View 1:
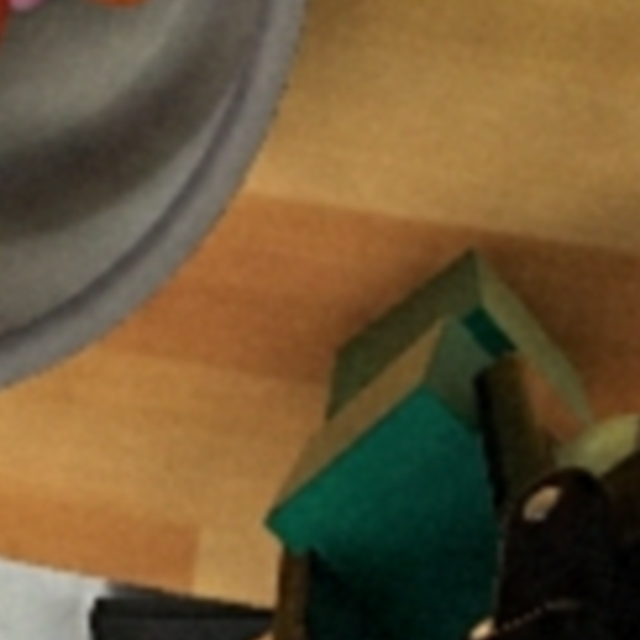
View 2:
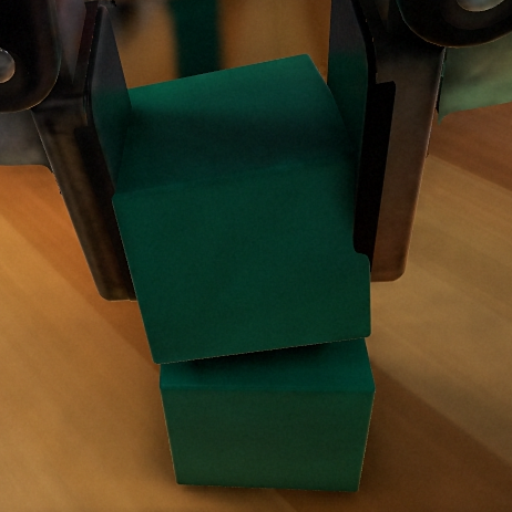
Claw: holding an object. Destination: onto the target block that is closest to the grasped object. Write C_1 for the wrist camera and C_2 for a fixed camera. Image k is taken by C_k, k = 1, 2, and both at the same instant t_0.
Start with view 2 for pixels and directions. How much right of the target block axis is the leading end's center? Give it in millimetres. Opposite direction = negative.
-2.0
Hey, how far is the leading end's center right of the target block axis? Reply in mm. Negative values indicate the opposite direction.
-2.0
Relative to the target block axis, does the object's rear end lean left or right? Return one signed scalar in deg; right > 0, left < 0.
-5
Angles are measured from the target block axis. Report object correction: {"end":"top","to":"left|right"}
{"end":"top","to":"right"}
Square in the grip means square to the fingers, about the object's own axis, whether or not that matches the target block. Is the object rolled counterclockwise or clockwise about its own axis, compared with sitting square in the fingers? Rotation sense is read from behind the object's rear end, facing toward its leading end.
counterclockwise
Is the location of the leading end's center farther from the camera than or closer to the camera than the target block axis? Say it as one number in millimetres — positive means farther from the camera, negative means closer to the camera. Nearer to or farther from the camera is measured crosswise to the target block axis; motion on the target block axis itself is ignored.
1.6
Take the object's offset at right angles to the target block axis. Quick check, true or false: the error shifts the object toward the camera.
False
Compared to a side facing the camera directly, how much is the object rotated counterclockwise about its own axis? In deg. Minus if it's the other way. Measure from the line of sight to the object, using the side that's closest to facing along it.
3
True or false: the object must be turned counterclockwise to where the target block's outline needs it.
False
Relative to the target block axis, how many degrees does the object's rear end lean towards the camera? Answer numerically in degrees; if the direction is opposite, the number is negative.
-6
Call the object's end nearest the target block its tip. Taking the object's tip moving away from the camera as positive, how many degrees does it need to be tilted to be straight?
6°
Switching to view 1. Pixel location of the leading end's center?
(447, 447)
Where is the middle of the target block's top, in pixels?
(463, 436)
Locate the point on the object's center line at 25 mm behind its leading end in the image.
(425, 521)
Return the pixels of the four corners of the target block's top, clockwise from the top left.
(323, 420), (482, 305), (602, 449), (445, 557)
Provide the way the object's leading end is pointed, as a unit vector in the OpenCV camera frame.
[0.14, -0.14, 0.98]
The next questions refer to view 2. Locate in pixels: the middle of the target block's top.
(257, 307)
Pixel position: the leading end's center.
(244, 282)
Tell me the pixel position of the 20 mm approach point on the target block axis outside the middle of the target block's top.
(256, 212)
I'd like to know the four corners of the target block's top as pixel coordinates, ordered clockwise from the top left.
(166, 242), (344, 237), (376, 391), (157, 387)
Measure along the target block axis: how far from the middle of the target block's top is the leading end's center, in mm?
3.9 mm
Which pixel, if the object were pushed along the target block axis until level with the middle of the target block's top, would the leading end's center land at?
(244, 299)
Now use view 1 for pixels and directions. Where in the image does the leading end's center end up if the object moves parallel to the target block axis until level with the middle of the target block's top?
(446, 436)
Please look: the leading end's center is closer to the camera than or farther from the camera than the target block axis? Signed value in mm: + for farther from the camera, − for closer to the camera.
-0.2
